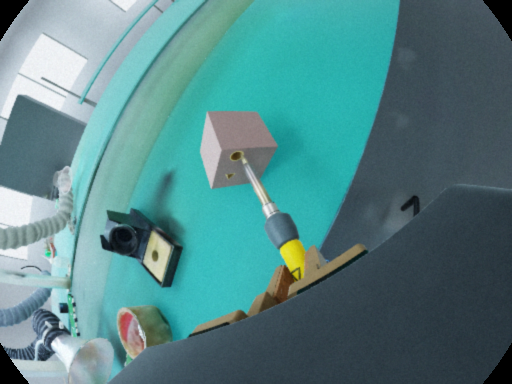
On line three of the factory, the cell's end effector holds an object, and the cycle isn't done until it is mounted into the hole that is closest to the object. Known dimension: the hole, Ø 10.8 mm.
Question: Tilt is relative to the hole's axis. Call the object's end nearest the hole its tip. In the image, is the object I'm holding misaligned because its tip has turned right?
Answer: No

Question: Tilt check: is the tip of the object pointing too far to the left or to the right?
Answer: left

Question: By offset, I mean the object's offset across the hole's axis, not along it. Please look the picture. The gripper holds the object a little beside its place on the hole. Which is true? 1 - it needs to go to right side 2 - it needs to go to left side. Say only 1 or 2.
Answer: 2

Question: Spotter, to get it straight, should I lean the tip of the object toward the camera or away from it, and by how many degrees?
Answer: Toward the camera, 7°

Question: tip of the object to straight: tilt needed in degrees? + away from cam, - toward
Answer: -7°
